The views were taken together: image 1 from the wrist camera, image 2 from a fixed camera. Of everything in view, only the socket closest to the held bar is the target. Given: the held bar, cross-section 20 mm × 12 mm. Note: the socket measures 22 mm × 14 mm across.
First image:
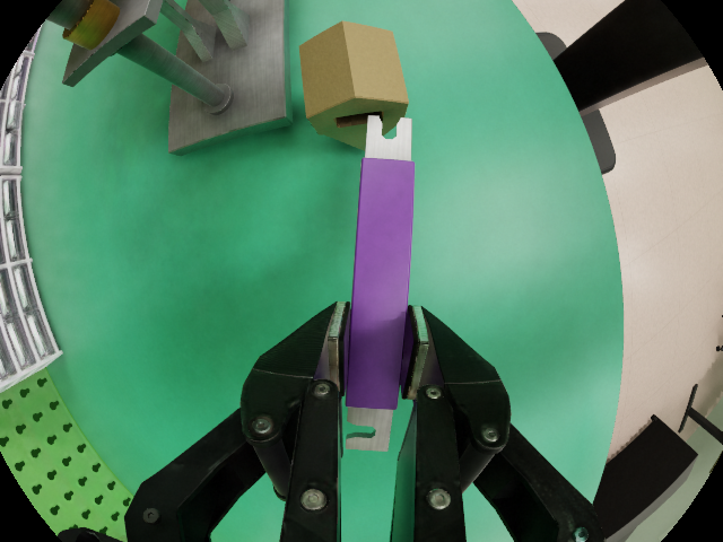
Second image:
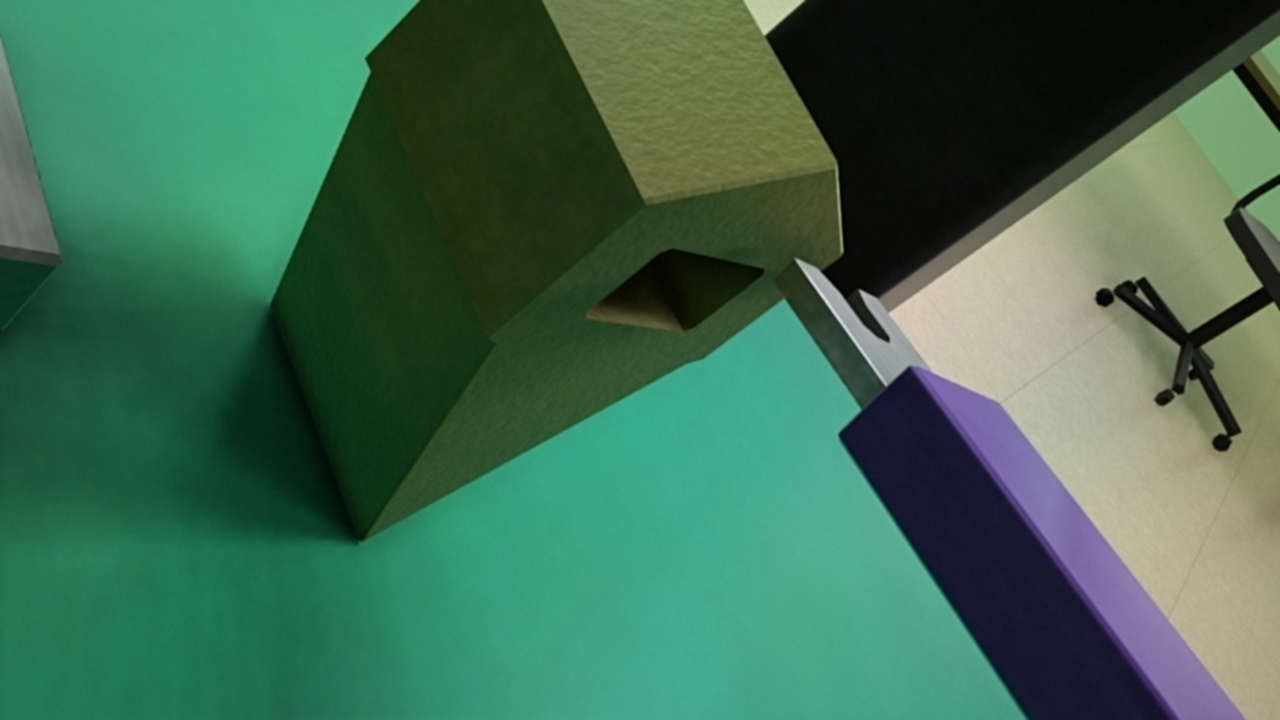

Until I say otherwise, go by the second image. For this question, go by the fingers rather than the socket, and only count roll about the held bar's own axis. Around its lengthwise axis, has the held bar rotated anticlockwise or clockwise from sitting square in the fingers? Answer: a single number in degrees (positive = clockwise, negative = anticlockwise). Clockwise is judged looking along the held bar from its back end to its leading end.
0
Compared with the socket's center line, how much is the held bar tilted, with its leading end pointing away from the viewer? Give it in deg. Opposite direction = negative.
15
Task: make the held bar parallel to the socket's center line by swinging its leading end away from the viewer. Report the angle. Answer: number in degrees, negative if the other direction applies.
-15
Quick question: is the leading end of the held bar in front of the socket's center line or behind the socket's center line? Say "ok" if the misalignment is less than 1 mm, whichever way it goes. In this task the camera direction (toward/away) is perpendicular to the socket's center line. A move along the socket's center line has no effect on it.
behind
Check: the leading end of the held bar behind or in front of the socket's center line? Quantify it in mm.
7 mm behind
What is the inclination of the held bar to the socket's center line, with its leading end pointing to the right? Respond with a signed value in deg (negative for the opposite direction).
-5
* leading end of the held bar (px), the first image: (389, 118)
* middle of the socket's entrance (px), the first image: (359, 119)
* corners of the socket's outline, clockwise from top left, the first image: (333, 118), (383, 110), (383, 121), (337, 128)
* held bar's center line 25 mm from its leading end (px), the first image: (387, 173)
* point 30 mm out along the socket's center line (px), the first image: (368, 181)
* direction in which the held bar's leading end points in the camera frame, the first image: [0.07, -1.00, 0.00]
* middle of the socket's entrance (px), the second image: (678, 293)
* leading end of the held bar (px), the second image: (825, 289)
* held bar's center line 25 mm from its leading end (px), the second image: (935, 441)
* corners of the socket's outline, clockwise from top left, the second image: (579, 317), (666, 246), (770, 269), (688, 332)
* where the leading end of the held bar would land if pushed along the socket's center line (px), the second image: (804, 249)
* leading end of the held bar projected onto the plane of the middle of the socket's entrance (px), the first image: (387, 106)
